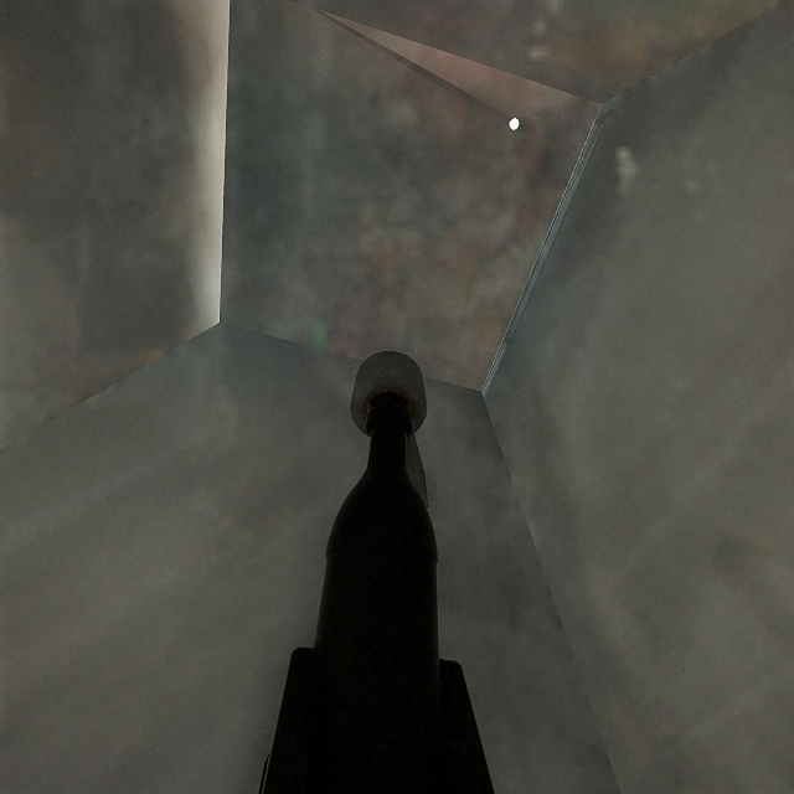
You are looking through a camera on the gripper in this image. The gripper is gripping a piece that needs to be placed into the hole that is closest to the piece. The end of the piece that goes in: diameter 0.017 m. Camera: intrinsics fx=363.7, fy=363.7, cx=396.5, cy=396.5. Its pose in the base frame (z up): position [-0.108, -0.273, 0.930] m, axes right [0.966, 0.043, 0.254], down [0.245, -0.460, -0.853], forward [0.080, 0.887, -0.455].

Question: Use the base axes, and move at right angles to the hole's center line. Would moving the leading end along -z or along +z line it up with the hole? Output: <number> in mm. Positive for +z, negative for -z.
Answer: -6.4

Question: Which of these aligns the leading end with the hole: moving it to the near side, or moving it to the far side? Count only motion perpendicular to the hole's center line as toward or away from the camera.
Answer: far side

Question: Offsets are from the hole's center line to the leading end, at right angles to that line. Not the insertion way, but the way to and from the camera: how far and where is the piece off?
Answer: 6.5 mm too close to the camera

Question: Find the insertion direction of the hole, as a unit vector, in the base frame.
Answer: [-0.05, 1.00, 0.00]

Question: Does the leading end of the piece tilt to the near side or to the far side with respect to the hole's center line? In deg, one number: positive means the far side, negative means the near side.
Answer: -23

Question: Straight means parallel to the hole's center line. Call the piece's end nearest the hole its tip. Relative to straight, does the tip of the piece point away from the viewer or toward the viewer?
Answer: toward

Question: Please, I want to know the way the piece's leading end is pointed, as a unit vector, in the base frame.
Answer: [-0.11, 0.91, 0.39]

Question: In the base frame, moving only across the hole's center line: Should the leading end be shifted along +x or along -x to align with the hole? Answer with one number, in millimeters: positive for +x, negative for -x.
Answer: 1.1

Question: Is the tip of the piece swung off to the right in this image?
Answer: Yes.

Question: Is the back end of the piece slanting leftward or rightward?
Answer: It slants leftward.

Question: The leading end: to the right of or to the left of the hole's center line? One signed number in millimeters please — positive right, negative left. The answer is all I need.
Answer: 0.4
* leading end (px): (389, 416)
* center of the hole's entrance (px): (388, 410)
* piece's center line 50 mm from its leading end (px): (381, 560)
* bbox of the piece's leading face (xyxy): [366, 402, 412, 429]
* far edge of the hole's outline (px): (388, 428)
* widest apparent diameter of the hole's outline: 43 px
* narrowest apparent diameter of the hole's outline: 37 px
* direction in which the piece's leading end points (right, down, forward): [0.03, -0.78, 0.62]
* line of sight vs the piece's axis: 55°
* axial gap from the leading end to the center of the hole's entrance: 15.5 mm
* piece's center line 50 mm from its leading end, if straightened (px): (388, 521)
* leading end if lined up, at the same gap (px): (388, 431)
